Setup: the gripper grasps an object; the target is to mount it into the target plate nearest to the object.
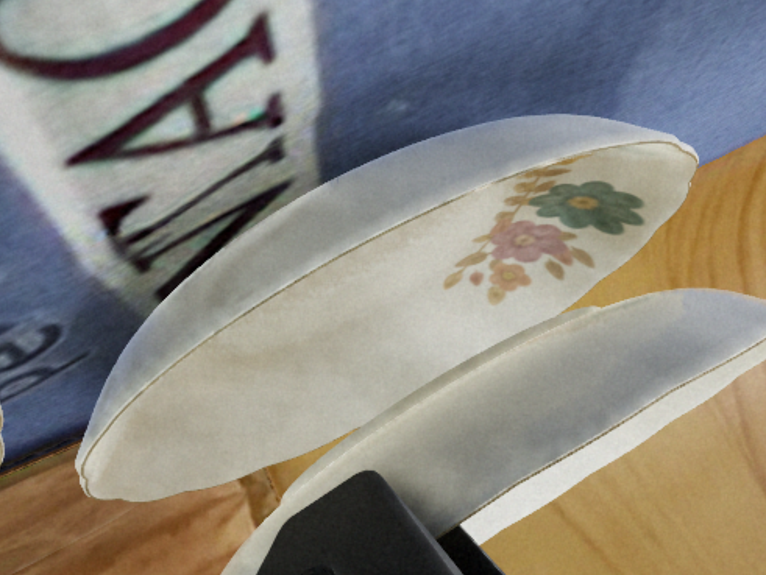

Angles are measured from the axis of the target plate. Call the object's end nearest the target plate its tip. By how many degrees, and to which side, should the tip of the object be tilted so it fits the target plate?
3° to the right
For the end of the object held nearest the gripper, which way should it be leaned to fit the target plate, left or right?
left
